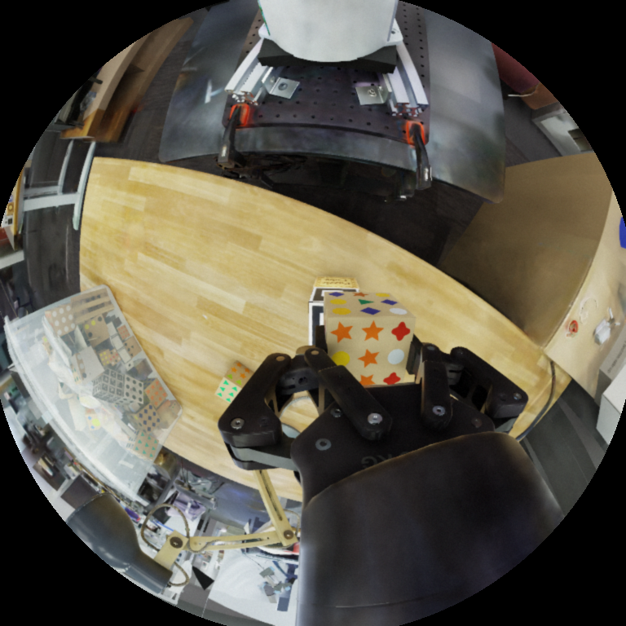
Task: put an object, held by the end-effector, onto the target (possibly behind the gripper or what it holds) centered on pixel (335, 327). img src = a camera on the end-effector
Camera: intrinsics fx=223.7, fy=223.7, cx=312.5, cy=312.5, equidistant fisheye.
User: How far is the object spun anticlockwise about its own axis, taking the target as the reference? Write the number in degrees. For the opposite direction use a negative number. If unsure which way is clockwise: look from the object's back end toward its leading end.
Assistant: 0
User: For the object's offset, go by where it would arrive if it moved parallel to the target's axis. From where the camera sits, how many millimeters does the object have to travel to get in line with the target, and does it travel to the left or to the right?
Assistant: 20.0 mm, to the left
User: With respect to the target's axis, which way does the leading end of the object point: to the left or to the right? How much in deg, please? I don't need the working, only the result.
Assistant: 4° left
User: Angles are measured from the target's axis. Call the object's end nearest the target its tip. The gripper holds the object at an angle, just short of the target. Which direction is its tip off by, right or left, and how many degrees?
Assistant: Left, 4 degrees
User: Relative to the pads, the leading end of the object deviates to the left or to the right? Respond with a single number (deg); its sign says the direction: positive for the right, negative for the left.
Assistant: 0
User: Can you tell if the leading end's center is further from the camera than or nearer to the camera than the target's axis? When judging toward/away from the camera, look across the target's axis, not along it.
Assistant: Nearer
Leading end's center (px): (355, 323)
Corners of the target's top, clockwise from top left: (308, 301), (364, 303), (359, 351), (308, 349)
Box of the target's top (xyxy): [308, 301, 364, 351]
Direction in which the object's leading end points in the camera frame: [0.02, -0.35, 0.94]
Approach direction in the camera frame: [0.10, -0.37, 0.92]
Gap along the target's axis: 32.1 mm
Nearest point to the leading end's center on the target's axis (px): (334, 343)
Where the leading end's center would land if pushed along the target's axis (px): (353, 310)
